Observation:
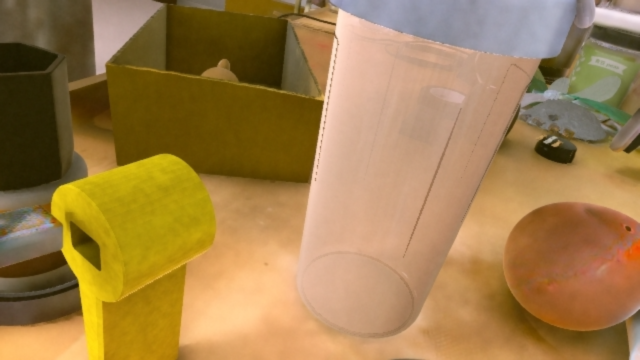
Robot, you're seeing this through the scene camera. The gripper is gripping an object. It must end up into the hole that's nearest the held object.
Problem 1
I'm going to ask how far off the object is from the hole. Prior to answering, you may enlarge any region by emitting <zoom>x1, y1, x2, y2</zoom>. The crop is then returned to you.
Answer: <zoom>0, 150, 160, 310</zoom>
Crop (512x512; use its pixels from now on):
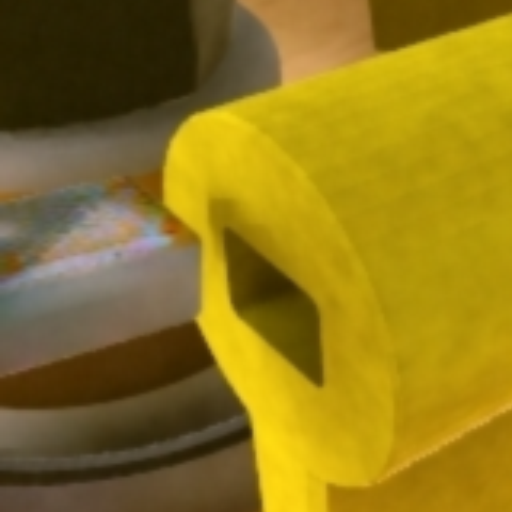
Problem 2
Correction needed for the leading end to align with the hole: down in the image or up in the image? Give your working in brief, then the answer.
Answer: Leading end at (170, 244), hole at (272, 306)
Gap along the axis ≈ 5.4 mm
Pushed straight in, it lands at (231, 221)
Its miss has a component of 95.1 px up in the image
Scale that way ≈ 11.05 px/mm
Offset = 95.1 / 11.05 = 8.6 mm
=> Down
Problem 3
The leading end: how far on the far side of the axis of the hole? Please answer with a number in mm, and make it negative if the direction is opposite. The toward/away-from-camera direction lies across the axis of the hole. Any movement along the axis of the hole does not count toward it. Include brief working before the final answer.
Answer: Leading end at (170, 244), hole at (272, 306)
Gap along the axis ≈ 5.4 mm
Pushed straight in, it lands at (231, 221)
Its miss has a component of 1.7 px away from the camera
Scale that way ≈ 4.48 px/mm
Offset = 1.7 / 4.48 = 0.4 mm
=> 0.4
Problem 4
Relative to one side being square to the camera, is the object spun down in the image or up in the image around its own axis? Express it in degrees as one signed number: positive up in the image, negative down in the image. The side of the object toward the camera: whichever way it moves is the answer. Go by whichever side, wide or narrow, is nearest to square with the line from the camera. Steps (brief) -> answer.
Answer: Across its leading end, its midline runs from (169, 200) to (171, 286)
Square to the camera, that would run from (156, 196) to (183, 292)
So it's rolled about 33° down in the image
=> -33
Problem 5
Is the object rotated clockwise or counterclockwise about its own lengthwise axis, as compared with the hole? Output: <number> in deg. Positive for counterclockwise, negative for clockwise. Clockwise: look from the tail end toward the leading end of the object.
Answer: 4
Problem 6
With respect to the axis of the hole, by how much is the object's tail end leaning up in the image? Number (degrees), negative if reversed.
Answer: 7
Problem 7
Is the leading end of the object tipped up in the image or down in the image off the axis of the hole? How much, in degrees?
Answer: Down, 7°
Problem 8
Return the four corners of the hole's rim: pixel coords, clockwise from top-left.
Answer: (221, 220), (318, 303), (324, 394), (230, 310)
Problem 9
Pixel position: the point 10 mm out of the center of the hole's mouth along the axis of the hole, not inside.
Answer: (160, 355)
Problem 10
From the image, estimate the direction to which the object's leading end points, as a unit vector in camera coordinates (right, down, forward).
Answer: [0.60, -0.19, 0.78]
